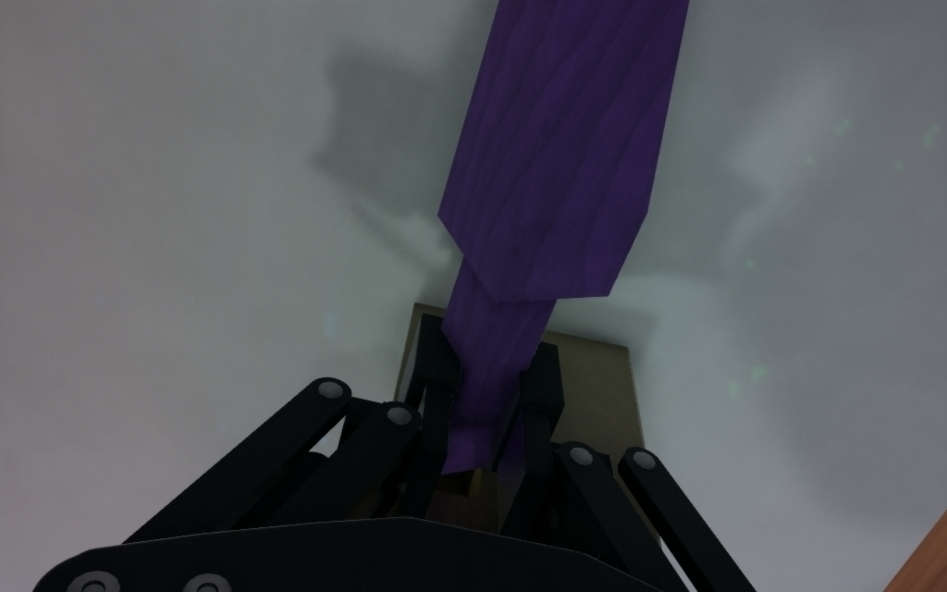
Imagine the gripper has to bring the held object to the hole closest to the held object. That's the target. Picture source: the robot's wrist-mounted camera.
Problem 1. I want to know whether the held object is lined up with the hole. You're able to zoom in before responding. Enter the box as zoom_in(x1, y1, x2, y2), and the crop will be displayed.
zoom_in(270, 280, 580, 590)
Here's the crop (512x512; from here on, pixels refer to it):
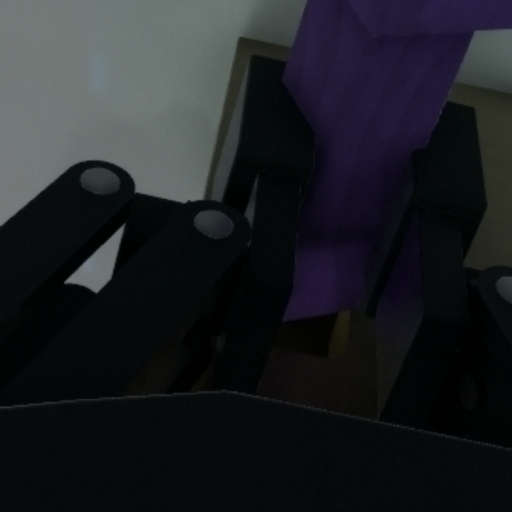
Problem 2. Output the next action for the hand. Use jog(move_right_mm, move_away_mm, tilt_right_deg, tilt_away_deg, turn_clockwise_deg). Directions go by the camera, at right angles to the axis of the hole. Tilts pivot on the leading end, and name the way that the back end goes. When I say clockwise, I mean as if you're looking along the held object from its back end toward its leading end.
jog(0.0, -0.3, -4, 0, 28)
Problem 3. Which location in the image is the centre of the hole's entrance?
[287, 294]
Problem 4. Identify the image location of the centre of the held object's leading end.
[292, 277]
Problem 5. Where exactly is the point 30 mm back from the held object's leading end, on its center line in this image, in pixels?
[367, 74]
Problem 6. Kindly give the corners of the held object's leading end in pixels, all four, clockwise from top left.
[224, 241], [317, 228], [362, 313], [265, 330]
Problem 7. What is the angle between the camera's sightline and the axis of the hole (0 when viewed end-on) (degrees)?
43°
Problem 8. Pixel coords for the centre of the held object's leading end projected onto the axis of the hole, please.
[291, 278]
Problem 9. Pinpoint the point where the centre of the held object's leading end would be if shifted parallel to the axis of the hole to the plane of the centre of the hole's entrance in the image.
[288, 293]
